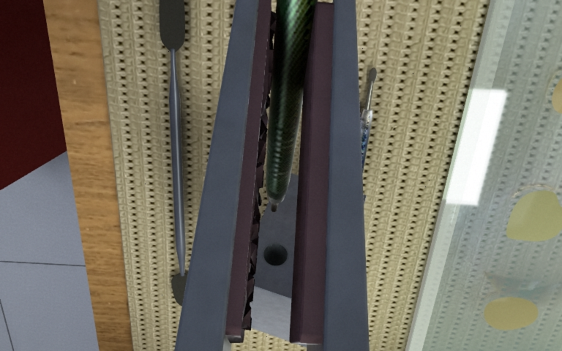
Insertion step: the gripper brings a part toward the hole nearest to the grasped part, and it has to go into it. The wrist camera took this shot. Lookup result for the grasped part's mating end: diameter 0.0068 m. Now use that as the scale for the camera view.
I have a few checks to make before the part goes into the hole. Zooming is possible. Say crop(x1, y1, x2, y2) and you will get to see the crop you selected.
crop(170, 150, 360, 340)
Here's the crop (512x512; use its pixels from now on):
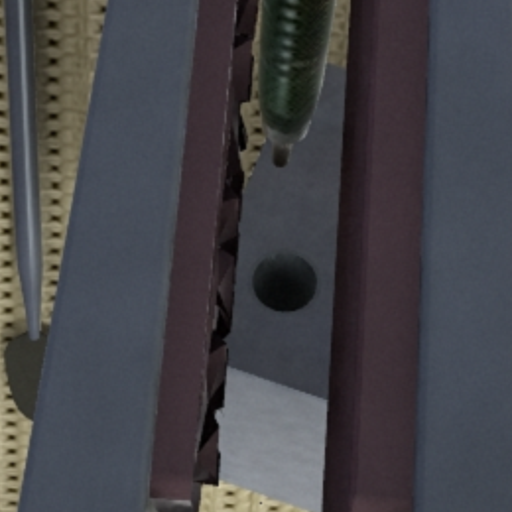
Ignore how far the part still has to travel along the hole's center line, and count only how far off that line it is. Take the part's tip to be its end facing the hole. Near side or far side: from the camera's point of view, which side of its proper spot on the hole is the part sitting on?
Near side
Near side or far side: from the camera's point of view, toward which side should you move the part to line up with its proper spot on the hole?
Far side
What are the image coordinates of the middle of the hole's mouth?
(284, 282)
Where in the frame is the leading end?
(280, 162)
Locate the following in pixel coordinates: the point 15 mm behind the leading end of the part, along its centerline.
(287, 87)
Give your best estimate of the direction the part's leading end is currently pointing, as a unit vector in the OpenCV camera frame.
[-0.06, 0.57, 0.82]
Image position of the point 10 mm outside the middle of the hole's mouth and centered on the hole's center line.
(287, 247)
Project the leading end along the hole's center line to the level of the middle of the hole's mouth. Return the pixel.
(272, 295)
